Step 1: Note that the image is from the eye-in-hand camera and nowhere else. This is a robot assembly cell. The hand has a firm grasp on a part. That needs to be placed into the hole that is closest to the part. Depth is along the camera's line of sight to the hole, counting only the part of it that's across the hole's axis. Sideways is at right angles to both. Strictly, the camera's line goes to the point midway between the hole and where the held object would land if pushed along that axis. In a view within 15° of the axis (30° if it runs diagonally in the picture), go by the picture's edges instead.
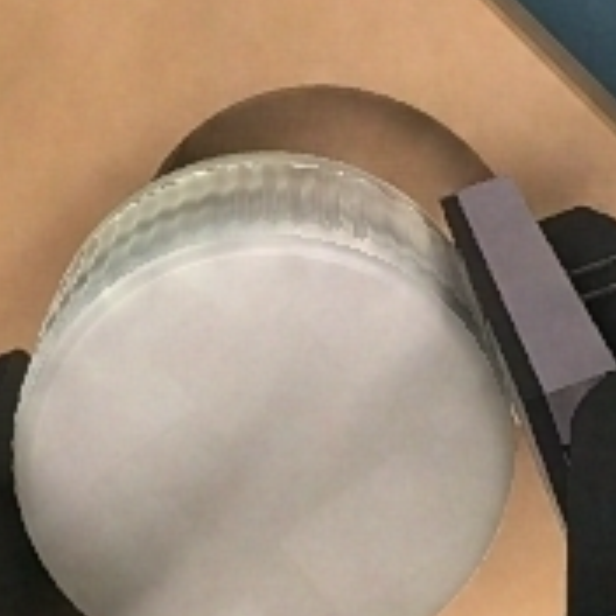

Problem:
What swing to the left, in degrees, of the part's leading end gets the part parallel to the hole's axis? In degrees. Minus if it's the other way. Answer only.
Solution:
-10
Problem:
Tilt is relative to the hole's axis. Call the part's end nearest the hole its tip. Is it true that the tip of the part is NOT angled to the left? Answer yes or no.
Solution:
no
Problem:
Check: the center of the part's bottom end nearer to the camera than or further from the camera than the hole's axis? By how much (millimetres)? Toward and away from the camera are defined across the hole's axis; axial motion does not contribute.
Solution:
1.0 mm further
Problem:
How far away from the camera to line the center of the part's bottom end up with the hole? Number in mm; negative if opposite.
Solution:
-1.0
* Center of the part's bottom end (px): (268, 361)
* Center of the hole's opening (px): (326, 283)
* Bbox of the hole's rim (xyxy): [129, 85, 530, 471]
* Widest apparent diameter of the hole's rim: 406 px
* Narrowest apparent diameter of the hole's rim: 379 px
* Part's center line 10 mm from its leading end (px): (267, 415)
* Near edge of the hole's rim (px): (399, 100)
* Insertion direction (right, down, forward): [0.13, -0.17, 0.98]
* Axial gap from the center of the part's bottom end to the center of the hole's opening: 19.9 mm
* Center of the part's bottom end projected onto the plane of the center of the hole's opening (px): (302, 282)
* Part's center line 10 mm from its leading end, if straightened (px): (247, 411)
